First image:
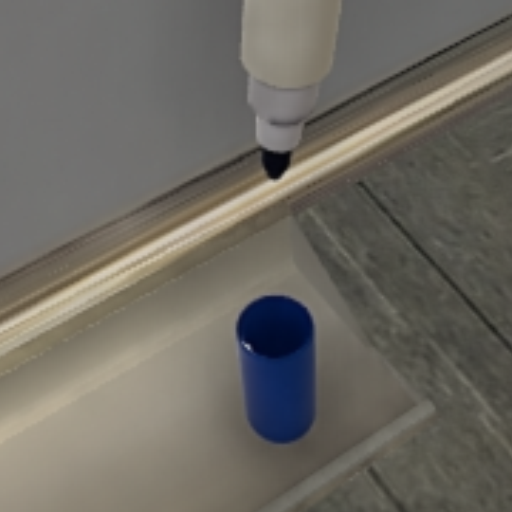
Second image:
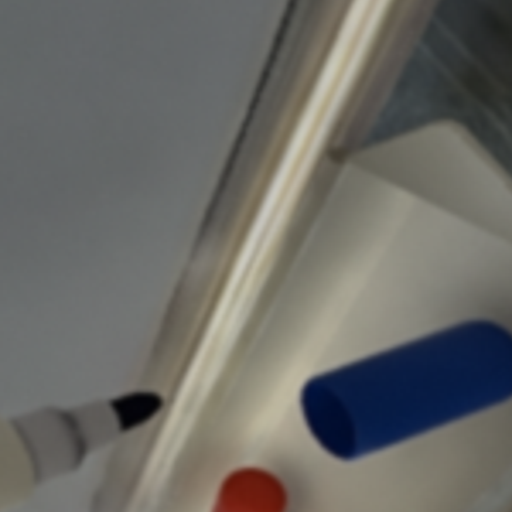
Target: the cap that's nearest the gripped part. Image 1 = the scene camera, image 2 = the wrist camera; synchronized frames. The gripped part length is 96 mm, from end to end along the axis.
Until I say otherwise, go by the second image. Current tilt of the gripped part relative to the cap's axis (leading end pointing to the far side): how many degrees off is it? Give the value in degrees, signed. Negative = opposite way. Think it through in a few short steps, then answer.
Leading end at (160, 399)
20 mm back along its center line: (10, 456)
If it were straight, that would be at (6, 461)
The difference has a component of 5.5 px to the near side
At about 2.54 px/mm, that's 5.5 / 2.54 = 2.2 mm
Its tail end leans asin(2.2 / 20) = 6° that way, so its leading end points to the far side
Answer: 6
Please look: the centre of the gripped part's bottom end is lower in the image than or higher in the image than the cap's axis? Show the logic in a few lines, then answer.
Leading end at (160, 399), cap at (329, 419)
Gap along the axis ≈ 18.8 mm
Pushed straight in, it lands at (303, 341)
Its miss has a component of 82.7 px toward the top of the picture
Scale that way ≈ 8.67 px/mm
Offset = 82.7 / 8.67 = 9.5 mm
Answer: Higher
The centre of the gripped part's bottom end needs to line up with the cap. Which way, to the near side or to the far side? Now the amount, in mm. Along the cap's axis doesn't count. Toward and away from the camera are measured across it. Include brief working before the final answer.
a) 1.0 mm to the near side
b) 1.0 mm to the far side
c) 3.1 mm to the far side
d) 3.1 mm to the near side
The second image: leading end at (160, 399), cap at (329, 419)
The first image: leading end at (274, 177), cap at (274, 326)
Let g be the gap along the axis, d the offset away from the second image's camera, and s the offset downward in the second image
s ≈ -9.5 mm
In the second image it looks 14.9 mm out along the axis: 0.88 g + 0.48 d + 0.01 s = 14.9
In the first image it looks 0.9 mm across the axis (right is positive): -0.97 d + 0.22 s = 0.9
Solving: g = 18.7 mm, d = -3.1 mm
Answer: c
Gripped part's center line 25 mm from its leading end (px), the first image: (289, 27)
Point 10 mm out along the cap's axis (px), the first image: (272, 282)
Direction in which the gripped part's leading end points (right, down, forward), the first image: [-0.03, 0.78, 0.63]
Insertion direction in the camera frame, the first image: [0.08, 0.75, 0.65]
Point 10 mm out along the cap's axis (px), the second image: (254, 450)
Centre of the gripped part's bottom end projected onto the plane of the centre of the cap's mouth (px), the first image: (278, 265)
